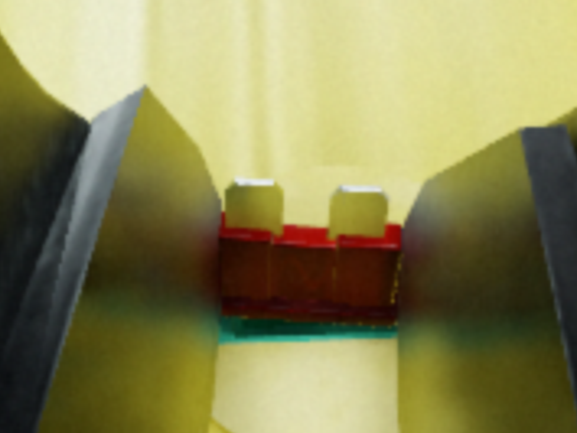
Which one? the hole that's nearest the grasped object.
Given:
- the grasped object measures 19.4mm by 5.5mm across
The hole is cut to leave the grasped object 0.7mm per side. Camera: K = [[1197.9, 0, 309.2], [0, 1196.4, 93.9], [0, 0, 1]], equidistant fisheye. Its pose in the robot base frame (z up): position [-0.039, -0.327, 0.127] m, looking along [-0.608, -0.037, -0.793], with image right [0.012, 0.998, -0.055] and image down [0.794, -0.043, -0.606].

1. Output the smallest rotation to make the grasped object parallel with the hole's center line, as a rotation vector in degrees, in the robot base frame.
[5, 3, 0]
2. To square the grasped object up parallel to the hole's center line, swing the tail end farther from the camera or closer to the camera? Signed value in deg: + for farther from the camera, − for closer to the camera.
-2
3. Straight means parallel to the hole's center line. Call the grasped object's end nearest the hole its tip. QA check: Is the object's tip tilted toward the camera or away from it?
The tip is tilted 2° toward the camera.
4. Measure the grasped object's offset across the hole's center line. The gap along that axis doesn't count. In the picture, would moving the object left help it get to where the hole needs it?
No
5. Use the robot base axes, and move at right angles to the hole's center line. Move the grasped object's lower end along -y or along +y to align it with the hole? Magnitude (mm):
3.2 mm +y
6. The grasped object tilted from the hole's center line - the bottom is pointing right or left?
Left
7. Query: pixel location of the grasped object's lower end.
[300, 299]
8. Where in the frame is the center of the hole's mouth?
[333, 304]
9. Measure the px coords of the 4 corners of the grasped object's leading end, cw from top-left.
[206, 269], [397, 281], [397, 328], [201, 315]
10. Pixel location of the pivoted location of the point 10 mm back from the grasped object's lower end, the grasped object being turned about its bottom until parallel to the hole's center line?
[294, 249]
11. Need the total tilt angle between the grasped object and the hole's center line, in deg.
6
